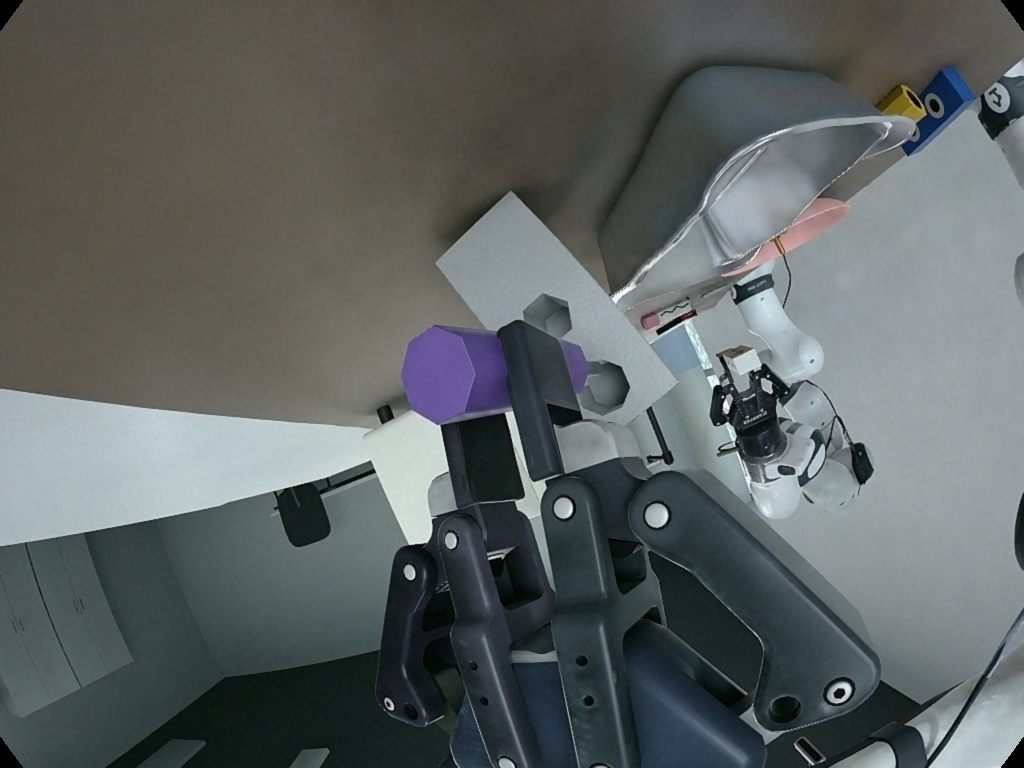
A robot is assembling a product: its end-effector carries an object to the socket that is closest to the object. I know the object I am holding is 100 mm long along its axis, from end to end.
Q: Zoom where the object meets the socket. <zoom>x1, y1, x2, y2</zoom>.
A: <zoom>470, 280, 650, 460</zoom>
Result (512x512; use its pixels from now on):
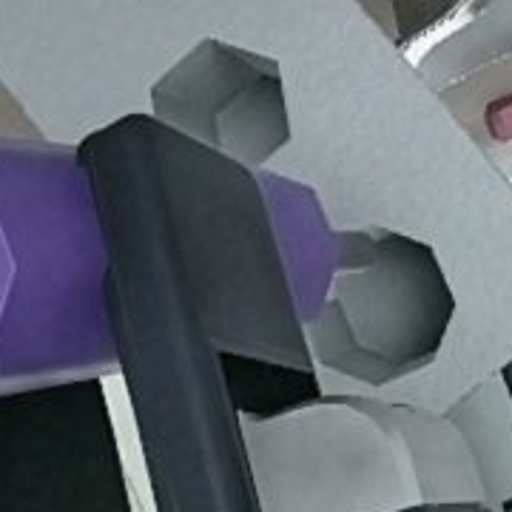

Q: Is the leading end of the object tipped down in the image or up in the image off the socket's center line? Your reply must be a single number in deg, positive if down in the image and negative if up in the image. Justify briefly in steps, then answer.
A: Leading end at (359, 251)
50 mm back along its center line: (204, 257)
If it were straight, that would be at (291, 249)
The difference has a component of 8.2 px down in the image
At about 9.27 px/mm, that's 8.2 / 9.27 = 0.9 mm
Its rear end leans asin(0.9 / 50) = 1° that way, so its leading end points up in the image
So: -1

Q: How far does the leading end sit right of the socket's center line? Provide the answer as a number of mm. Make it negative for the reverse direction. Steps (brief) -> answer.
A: Leading end at (359, 251), socket at (375, 305)
Gap along the axis ≈ 3.4 mm
Pushed straight in, it lands at (363, 251)
Its miss has a component of 12.3 px left
Scale that way ≈ 6.61 px/mm
Offset = 12.3 / 6.61 = 1.9 mm
So: -1.9

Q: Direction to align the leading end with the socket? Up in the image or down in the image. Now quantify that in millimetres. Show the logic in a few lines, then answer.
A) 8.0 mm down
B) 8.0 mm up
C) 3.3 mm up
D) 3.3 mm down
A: Leading end at (359, 251), socket at (375, 305)
Gap along the axis ≈ 3.4 mm
Pushed straight in, it lands at (363, 251)
Its miss has a component of 53.6 px up in the image
Scale that way ≈ 6.72 px/mm
Offset = 53.6 / 6.72 = 8.0 mm
So: A

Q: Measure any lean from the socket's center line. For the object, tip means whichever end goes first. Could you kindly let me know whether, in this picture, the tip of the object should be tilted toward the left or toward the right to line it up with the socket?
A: The tip should be tilted toward the left.

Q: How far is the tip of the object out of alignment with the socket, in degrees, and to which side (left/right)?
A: 11 degrees, right

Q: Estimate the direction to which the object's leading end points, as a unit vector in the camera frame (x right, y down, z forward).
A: [0.52, -0.05, 0.85]
